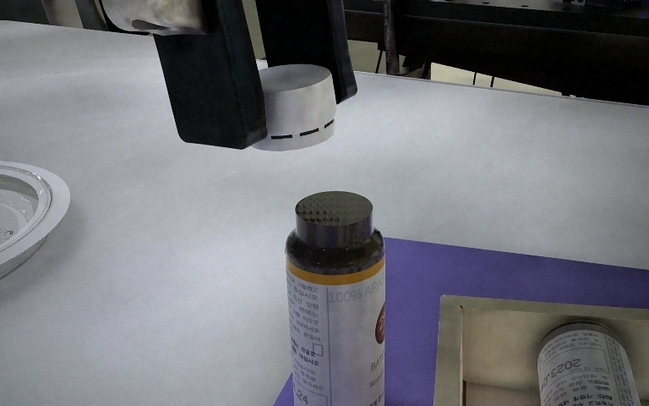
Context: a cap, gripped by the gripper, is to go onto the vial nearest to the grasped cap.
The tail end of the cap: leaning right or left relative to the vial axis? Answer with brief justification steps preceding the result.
Leading end at (291, 134)
10 mm back along its center line: (285, 92)
If it were straight, that would be at (288, 92)
The difference has a component of 3.3 px left
At about 4.51 px/mm, that's 3.3 / 4.51 = 0.7 mm
Its tail end leans asin(0.7 / 10) = 4° that way, so its leading end points right
Final answer: left
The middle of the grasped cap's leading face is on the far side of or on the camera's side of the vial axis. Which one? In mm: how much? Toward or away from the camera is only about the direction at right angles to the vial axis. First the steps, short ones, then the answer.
Leading end at (291, 134), vial at (333, 207)
Gap along the axis ≈ 17.3 mm
Pushed straight on, it lands at (295, 202)
Its miss has a component of 6.5 px away from the camera
Scale that way ≈ 1.87 px/mm
Offset = 6.5 / 1.87 = 3.5 mm
Final answer: far side, 3.5 mm
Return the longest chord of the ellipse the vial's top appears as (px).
78 px
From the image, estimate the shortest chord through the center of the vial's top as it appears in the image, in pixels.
35 px
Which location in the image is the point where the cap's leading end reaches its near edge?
(290, 151)
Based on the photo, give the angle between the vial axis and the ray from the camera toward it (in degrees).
64 deg
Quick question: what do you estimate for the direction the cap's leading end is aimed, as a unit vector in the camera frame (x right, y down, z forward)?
[0.11, 0.90, 0.43]
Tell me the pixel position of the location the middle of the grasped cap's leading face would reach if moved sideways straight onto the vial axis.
(331, 138)
